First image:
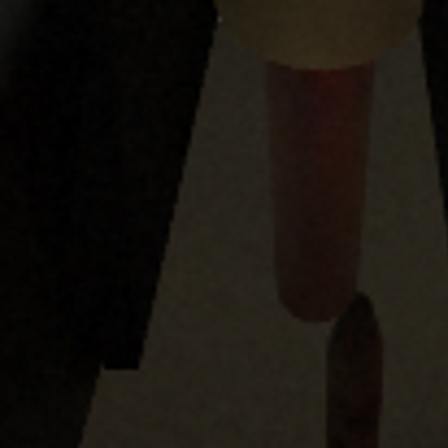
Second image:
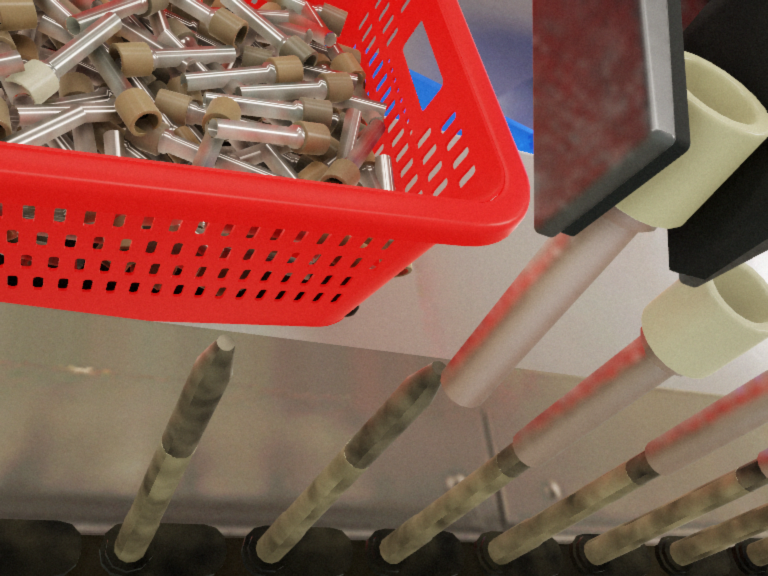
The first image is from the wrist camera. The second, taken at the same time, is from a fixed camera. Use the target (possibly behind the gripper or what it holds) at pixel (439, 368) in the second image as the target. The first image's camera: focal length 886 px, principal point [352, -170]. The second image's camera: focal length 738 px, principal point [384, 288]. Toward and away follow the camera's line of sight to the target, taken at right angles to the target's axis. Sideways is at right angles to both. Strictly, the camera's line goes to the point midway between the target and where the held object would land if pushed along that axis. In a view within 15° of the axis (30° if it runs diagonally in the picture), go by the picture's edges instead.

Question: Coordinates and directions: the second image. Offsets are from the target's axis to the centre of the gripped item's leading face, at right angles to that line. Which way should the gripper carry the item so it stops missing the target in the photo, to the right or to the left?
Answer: It should carry it to the left.
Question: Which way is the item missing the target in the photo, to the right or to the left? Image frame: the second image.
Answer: It's missing it to the right.
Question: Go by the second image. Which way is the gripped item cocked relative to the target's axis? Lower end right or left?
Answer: Right
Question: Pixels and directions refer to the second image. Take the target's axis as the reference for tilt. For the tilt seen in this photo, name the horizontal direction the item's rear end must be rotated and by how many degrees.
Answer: Right, 4°
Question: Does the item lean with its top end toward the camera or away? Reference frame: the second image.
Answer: away
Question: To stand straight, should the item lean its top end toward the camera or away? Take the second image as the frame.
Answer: toward
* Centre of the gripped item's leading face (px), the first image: [317, 279]
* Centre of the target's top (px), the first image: [358, 305]
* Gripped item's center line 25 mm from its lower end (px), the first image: [318, 191]
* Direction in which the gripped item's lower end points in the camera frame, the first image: [-0.03, 0.77, 0.63]
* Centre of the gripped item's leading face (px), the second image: [463, 385]
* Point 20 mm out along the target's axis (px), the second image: [480, 324]
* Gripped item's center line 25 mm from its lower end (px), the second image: [517, 322]
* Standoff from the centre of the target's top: 1 mm
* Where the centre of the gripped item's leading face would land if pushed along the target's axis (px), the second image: [462, 386]
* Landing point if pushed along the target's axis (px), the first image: [317, 281]
